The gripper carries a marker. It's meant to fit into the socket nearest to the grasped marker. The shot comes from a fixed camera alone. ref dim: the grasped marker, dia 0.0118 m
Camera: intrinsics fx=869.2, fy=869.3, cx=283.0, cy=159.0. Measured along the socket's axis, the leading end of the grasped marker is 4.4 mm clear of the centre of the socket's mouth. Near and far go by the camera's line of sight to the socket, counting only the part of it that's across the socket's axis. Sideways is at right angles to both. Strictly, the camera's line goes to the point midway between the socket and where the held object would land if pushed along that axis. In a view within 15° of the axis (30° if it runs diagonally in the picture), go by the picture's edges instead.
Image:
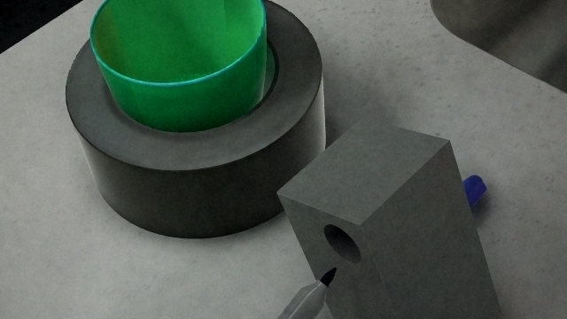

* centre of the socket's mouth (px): (342, 243)
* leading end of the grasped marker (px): (336, 267)
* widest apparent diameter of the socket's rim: 50 px
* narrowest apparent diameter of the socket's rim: 20 px
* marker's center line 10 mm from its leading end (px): (318, 289)
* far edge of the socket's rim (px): (335, 250)
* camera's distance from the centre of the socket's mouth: 30.2 cm
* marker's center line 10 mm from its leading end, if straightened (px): (316, 286)
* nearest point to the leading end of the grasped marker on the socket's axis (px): (333, 251)
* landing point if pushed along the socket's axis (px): (344, 259)

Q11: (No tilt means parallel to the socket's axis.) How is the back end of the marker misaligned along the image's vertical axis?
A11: Tilted down

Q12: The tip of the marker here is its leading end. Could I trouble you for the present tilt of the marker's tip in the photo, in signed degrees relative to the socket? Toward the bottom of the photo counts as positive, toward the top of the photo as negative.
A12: -8°

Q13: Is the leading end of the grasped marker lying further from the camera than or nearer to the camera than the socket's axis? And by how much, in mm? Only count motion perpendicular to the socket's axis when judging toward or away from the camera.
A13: 7.9 mm further

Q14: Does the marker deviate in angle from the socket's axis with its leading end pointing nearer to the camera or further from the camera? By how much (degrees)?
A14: 32° nearer

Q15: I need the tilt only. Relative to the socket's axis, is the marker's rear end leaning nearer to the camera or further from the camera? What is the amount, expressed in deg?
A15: 32° further
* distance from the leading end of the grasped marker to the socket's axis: 9.1 mm
